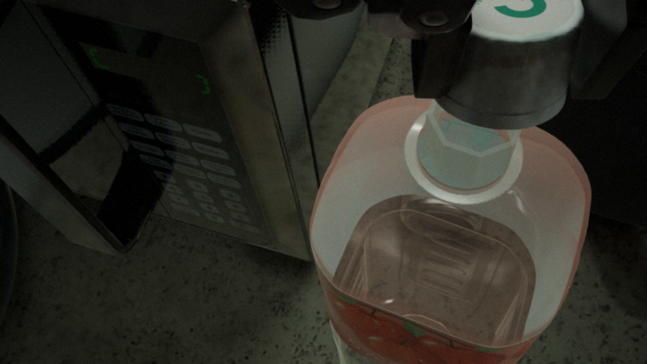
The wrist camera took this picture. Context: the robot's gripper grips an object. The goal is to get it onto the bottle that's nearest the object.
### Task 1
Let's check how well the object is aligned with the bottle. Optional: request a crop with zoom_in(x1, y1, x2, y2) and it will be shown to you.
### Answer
zoom_in(330, 0, 640, 310)
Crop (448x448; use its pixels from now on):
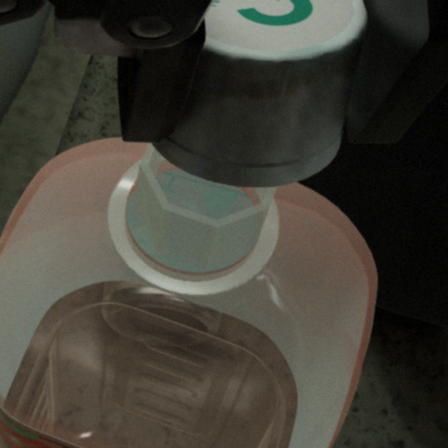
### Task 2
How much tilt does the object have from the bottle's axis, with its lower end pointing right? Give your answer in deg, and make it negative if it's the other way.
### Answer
+5
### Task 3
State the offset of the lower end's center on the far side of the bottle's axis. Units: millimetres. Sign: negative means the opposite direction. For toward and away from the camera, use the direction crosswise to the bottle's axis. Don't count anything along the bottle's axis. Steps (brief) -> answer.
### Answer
Lower end at [241, 129], bottle at [213, 163]
Gap along the axis ≈ 12.7 mm
Pushed straight on, it lands at [230, 168]
Its miss has a component of 1.4 px towards the camera
Scale that way ≈ 4.95 px/mm
Offset = 1.4 / 4.95 = 0.3 mm
So: -0.3
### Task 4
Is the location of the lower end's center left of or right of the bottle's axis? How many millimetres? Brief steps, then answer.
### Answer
Lower end at [241, 129], bottle at [213, 163]
Gap along the axis ≈ 12.7 mm
Pushed straight on, it lands at [230, 168]
Its miss has a component of 17.6 px right
Scale that way ≈ 5.84 px/mm
Offset = 17.6 / 5.84 = 3.0 mm
So: 3.0 mm right
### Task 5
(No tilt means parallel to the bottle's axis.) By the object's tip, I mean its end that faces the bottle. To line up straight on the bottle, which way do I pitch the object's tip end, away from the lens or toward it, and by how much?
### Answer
Away from the lens, 20°
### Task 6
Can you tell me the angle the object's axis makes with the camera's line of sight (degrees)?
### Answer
54
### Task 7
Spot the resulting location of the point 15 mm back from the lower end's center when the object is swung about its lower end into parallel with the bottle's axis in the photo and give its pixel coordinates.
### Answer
[256, 75]
